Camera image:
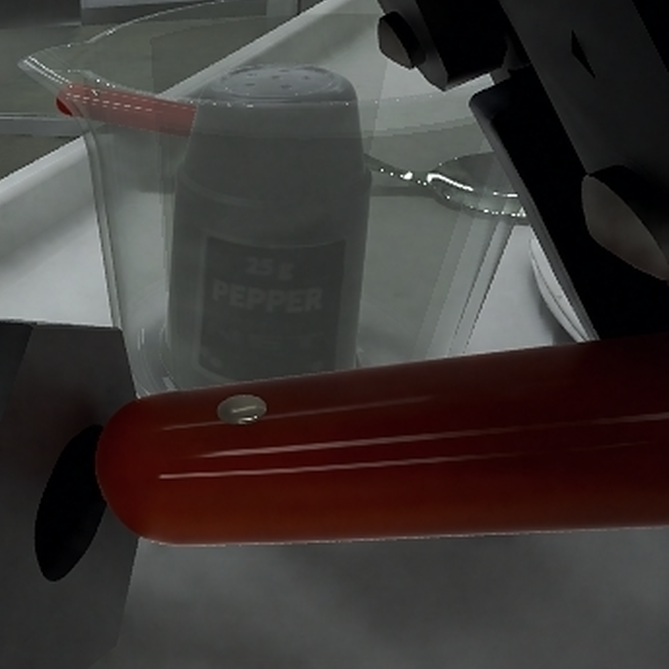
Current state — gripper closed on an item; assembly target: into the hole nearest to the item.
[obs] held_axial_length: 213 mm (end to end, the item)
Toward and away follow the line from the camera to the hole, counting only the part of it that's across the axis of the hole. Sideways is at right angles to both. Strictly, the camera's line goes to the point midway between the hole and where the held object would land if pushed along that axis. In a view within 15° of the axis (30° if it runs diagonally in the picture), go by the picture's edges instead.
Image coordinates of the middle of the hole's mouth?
(77, 497)

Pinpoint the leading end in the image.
(98, 468)

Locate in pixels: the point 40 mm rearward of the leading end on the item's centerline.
(566, 432)

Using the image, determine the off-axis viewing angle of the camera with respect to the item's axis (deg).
72°

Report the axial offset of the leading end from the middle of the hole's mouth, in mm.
1.2 mm

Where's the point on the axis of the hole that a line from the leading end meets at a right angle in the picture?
(87, 500)

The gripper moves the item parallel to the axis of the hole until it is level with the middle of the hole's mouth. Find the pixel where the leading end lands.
(88, 466)

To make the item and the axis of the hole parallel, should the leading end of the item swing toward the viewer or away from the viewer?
away

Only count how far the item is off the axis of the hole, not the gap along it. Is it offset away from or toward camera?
Away

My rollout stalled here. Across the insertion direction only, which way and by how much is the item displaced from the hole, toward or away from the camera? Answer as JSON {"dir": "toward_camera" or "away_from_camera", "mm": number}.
{"dir": "away_from_camera", "mm": 1.6}

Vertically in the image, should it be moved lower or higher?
Lower

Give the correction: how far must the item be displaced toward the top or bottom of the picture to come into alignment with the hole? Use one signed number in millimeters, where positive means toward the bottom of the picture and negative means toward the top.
+3.4 mm

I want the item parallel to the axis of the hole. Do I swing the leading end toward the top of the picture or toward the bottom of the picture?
up

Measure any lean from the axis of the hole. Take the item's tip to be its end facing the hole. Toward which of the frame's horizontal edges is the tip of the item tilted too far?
Toward the bottom edge

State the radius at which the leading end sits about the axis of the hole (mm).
3.8 mm
